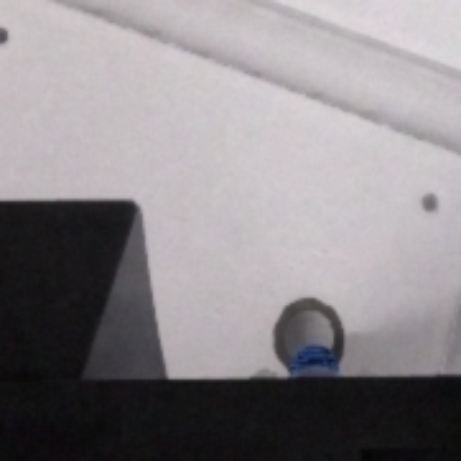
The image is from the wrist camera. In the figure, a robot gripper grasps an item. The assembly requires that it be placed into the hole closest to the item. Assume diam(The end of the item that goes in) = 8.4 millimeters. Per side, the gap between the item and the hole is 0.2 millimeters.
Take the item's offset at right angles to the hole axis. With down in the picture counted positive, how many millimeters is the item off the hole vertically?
4.4 mm
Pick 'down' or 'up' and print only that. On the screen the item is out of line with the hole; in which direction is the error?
down
